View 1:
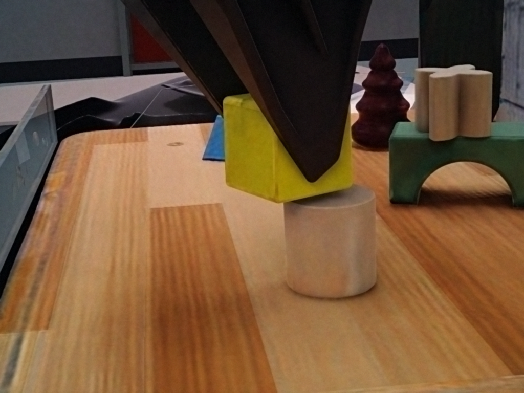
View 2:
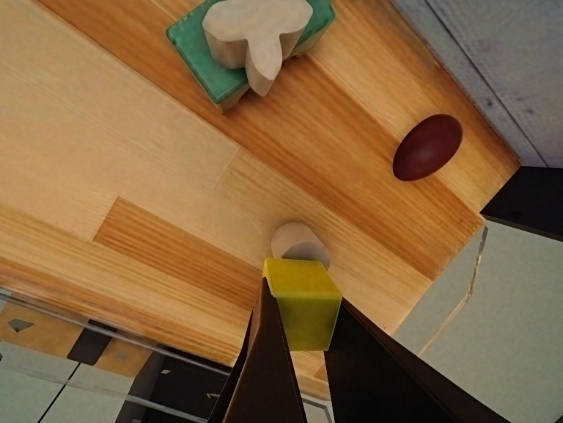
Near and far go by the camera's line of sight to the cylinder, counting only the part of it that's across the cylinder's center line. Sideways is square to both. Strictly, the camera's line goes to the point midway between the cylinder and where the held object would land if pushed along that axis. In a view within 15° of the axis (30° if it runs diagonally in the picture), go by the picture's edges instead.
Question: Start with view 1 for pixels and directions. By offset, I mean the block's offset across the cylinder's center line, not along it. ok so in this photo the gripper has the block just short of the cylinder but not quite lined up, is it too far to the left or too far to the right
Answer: too far to the left
